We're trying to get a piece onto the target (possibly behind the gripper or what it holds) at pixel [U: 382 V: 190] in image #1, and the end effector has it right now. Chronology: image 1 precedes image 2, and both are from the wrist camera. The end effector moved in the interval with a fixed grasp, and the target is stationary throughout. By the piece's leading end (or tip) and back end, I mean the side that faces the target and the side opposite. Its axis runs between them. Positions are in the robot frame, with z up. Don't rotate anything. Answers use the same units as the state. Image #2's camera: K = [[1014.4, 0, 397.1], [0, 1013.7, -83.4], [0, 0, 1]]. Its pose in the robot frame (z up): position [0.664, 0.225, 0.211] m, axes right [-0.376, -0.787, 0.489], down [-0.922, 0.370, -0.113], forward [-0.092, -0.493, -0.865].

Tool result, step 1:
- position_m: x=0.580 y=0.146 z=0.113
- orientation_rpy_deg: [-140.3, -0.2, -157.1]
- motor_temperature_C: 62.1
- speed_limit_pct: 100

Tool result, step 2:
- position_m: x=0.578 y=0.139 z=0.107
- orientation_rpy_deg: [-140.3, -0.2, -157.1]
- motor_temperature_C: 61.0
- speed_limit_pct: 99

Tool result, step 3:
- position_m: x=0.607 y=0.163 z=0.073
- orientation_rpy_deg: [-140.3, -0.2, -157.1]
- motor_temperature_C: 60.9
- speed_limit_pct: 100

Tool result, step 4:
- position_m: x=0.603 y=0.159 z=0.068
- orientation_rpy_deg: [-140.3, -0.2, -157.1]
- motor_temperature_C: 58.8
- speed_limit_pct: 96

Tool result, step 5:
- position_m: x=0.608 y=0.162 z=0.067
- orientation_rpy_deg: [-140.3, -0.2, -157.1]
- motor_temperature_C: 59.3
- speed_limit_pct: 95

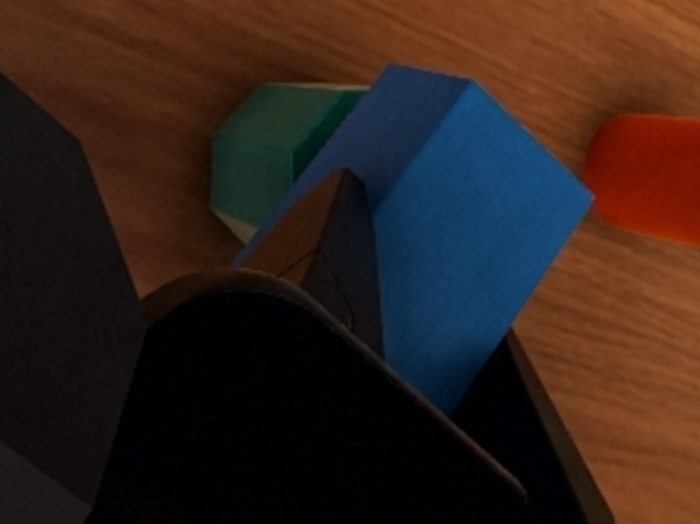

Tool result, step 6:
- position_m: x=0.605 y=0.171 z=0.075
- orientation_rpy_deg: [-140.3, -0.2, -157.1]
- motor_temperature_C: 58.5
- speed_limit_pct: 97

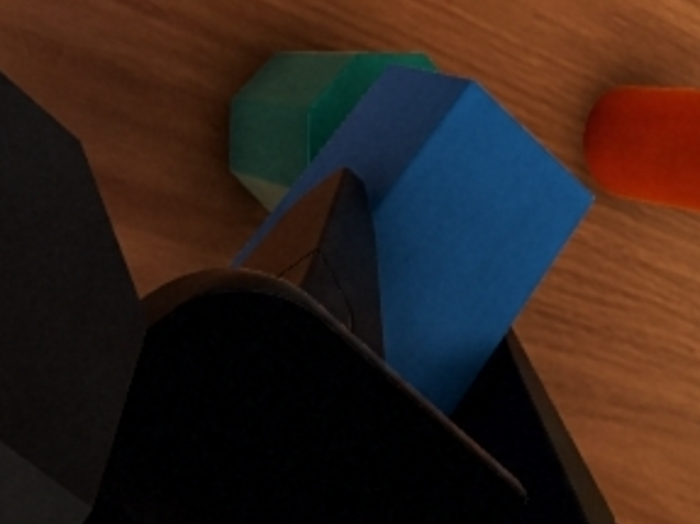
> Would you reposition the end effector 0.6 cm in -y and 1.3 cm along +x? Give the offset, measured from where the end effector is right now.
x=0.013 y=-0.006 z=0.000
